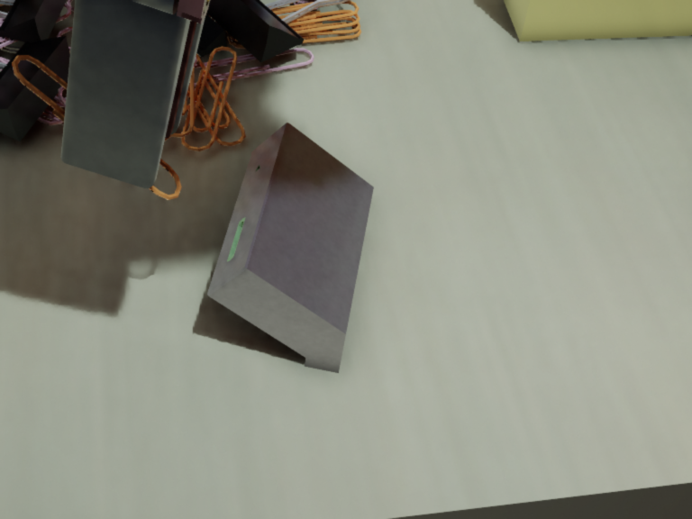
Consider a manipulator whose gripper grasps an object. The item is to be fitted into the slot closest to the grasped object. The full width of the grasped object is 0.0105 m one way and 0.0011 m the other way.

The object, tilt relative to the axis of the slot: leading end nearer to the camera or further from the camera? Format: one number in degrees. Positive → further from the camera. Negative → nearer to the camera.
1
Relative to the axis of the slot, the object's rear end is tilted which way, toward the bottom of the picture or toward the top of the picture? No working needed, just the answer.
up
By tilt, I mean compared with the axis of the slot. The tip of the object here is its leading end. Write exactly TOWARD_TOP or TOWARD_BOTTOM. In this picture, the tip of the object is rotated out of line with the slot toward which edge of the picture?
TOWARD_BOTTOM
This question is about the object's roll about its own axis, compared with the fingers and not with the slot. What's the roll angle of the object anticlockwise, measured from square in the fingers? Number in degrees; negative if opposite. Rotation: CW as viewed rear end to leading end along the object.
0
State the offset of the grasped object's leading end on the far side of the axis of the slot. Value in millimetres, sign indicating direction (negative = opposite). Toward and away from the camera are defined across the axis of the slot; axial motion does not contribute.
-0.6
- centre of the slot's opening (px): (236, 239)
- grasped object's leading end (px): (179, 193)
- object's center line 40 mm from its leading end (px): (40, 82)
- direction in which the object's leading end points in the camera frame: [0.69, 0.58, 0.43]
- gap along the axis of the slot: 18.3 mm
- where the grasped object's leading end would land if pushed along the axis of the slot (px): (240, 234)
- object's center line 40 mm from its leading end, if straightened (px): (31, 93)
